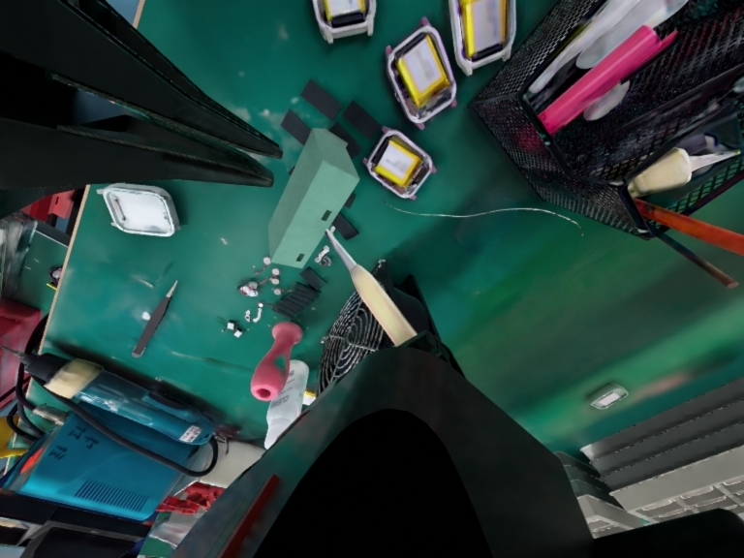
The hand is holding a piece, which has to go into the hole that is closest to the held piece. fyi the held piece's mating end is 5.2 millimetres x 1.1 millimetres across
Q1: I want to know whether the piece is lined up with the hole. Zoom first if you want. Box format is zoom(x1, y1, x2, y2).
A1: zoom(280, 190, 380, 290)
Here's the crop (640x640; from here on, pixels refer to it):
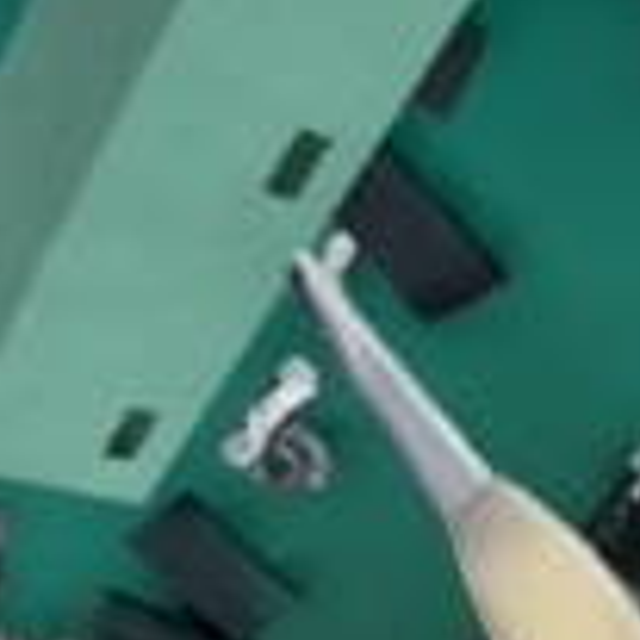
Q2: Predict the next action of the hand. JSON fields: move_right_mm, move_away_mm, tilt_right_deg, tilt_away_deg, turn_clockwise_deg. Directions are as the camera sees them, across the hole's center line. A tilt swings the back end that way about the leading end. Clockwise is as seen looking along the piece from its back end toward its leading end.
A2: {"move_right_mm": 2.2, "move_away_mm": -6.3, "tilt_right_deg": -17, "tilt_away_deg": -5, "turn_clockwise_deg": -8}
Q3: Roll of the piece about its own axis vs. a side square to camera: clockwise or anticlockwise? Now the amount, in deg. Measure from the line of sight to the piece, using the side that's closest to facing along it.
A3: Can't tell exactly from this view: probably between 16° anticlockwise and 46° anticlockwise. A closer look or another angle would help.
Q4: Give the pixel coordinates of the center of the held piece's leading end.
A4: (295,261)
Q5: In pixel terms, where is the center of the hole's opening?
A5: (297,165)
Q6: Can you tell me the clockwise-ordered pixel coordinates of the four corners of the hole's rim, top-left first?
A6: (300,126), (334,139), (294,202), (261,191)
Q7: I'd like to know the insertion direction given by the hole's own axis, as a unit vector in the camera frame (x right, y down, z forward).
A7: [-0.28, -0.78, 0.57]
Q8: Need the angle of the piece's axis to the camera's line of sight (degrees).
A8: 49
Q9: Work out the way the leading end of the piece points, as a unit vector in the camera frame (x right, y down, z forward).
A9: [-0.54, -0.71, 0.44]
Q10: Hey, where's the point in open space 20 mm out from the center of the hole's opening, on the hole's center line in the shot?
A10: (341,325)
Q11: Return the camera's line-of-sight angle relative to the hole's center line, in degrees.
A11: 39
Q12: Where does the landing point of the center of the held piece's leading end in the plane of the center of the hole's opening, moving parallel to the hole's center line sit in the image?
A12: (286,226)
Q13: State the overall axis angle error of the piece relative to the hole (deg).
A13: 17
